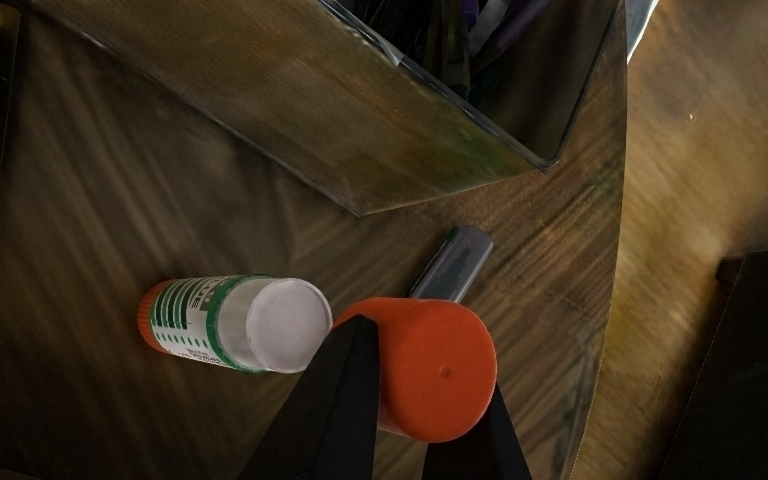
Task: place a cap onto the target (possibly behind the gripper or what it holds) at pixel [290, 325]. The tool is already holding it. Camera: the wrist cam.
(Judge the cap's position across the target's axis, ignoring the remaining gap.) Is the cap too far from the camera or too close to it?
Too far from the camera, by 4.2 mm.
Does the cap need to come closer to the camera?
Yes.
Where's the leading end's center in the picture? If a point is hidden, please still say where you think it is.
(377,360)
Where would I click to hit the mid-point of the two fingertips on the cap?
(409,351)
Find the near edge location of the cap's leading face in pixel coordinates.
(321,355)
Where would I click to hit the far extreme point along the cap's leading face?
(428,365)
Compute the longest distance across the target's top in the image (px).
96 px
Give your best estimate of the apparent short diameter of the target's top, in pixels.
86 px
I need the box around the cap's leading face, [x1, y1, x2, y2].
[320, 297, 429, 425]
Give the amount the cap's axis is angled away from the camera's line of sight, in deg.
32°
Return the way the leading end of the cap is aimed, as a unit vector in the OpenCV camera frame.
[-0.53, 0.05, 0.85]
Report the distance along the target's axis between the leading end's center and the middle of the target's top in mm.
34.5 mm
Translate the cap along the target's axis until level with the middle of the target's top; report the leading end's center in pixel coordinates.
(303,350)
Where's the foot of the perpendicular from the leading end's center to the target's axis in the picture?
(363,331)
